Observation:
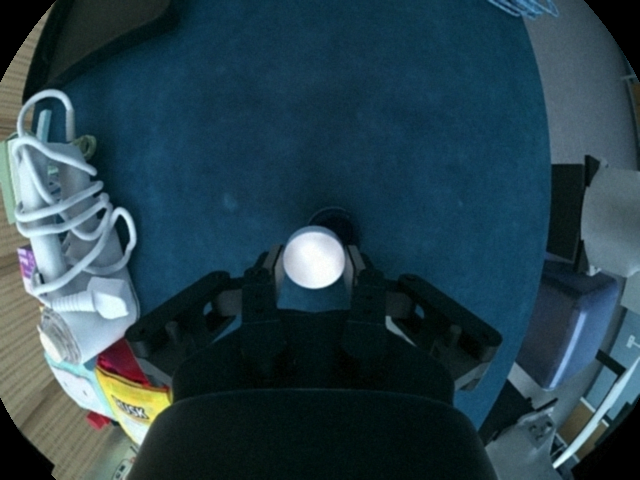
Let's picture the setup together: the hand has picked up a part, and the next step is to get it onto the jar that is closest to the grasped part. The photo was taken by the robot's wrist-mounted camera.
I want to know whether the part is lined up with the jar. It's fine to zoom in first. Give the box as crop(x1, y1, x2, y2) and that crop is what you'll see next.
crop(210, 170, 370, 330)
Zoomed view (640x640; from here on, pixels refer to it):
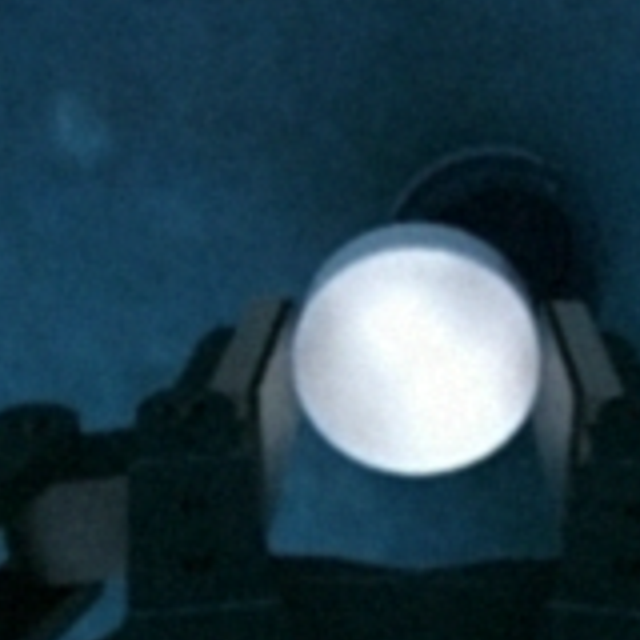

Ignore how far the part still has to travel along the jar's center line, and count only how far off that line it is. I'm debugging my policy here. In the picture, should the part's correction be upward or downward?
Upward

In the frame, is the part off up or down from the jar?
down

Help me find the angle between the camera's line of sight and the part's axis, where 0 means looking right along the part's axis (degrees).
22°

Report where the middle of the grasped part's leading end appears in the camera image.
(417,337)

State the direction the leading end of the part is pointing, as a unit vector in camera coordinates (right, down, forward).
[-0.01, -0.33, 0.94]

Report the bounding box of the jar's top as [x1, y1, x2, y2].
[397, 176, 606, 381]

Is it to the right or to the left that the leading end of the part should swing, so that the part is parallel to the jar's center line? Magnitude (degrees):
Left, 1°

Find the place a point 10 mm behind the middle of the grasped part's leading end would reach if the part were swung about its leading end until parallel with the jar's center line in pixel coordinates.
(418,353)

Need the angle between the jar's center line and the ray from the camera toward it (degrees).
13°

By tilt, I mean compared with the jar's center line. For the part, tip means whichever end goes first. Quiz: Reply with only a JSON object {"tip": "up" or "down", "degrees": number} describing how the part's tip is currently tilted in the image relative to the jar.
{"tip": "up", "degrees": 7}

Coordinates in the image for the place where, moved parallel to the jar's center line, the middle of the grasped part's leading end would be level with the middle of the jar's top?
(417,331)

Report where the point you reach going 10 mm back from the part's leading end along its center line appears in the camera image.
(417,361)

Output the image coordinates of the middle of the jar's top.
(502,281)

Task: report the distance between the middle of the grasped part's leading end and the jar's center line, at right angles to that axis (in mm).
17 mm
